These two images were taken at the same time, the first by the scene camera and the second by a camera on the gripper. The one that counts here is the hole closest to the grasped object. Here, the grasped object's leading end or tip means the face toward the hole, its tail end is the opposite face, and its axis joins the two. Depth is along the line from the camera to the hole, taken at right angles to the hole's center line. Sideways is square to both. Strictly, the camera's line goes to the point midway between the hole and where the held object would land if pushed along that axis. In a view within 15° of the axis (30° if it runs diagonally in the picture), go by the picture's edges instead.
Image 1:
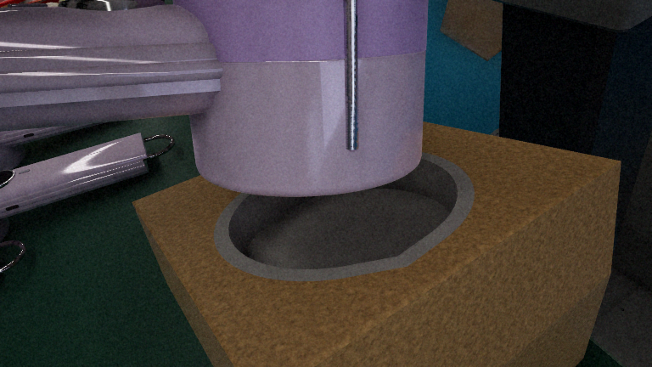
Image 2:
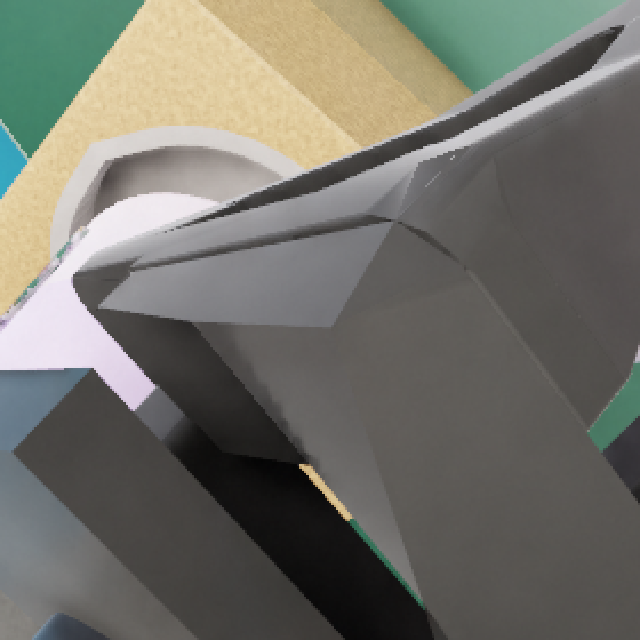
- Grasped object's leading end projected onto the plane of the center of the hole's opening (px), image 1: (320,203)
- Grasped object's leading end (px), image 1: (309,159)
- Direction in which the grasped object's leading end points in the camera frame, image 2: [0.39, -0.62, 0.68]
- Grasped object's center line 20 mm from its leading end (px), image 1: (306,89)
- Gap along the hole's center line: 15 mm
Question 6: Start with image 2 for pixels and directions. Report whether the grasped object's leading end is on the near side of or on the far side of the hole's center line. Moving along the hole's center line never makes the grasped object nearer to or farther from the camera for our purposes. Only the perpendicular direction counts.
Near side
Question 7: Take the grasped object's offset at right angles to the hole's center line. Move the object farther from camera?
Yes
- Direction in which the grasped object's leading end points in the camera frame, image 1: [0.03, 0.94, 0.33]
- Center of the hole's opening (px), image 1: (339,199)
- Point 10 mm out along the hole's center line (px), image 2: (193,308)
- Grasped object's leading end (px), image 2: (210,314)
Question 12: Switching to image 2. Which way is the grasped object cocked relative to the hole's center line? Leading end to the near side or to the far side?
Near side
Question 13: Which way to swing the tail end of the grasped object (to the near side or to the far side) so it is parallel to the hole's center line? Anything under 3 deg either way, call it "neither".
Near side
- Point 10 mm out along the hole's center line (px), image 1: (333,169)
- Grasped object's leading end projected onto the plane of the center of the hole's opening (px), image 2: (230,279)
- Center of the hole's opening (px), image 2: (207,285)
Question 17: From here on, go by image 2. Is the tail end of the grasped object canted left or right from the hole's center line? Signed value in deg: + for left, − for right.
2.5
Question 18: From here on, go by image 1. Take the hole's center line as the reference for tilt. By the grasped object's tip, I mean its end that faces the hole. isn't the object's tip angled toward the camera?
yes
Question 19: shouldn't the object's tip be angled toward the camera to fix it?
no
